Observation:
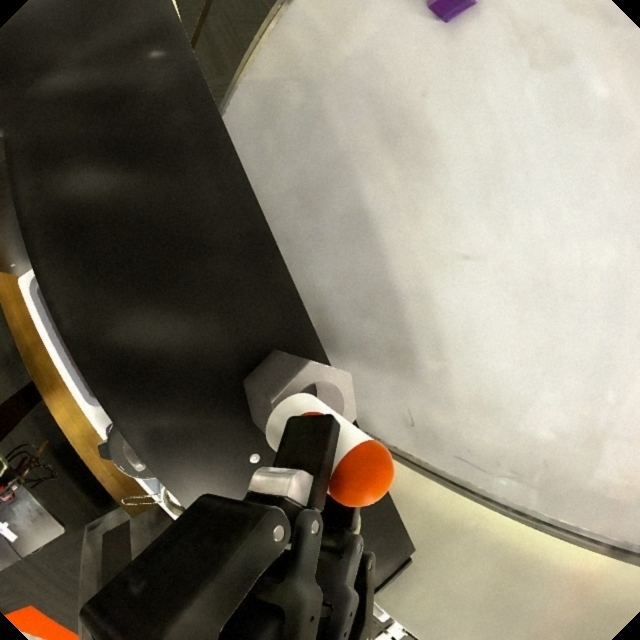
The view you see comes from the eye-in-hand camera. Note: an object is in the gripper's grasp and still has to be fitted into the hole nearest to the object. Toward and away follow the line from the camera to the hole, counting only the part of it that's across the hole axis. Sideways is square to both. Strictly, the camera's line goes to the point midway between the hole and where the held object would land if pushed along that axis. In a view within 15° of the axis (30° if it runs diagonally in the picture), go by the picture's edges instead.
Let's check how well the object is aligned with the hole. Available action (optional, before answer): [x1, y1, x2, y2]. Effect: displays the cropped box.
[200, 300, 450, 550]
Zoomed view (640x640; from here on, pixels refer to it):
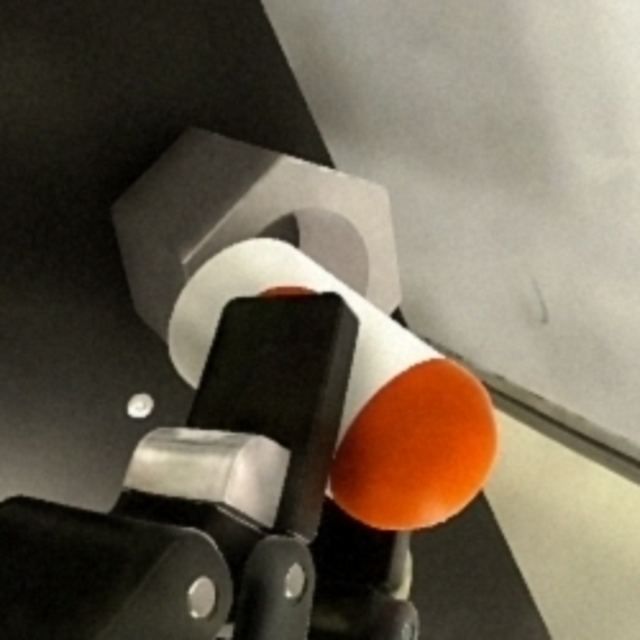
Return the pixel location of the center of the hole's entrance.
(304, 285)
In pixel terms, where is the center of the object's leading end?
(242, 315)
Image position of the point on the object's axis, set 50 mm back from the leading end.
(427, 455)
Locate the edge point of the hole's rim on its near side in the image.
(247, 247)
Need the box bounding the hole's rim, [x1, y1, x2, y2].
[231, 208, 369, 359]
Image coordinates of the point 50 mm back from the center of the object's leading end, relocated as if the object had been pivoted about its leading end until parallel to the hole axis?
(405, 427)
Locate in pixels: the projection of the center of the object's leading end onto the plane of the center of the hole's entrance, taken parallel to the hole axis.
(224, 302)
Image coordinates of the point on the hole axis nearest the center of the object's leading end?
(324, 296)
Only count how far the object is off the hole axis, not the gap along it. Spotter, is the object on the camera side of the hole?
Yes
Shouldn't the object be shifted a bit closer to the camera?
No
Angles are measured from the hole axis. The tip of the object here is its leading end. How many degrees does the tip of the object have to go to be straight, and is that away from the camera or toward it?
10°, away from the camera
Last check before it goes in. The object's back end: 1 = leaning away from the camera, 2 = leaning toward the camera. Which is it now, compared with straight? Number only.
1
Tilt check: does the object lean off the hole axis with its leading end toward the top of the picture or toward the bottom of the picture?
up
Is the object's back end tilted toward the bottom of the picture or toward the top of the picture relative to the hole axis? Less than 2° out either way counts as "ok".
down
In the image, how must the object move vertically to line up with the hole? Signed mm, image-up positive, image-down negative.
+12 mm
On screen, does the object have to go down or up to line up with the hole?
Up
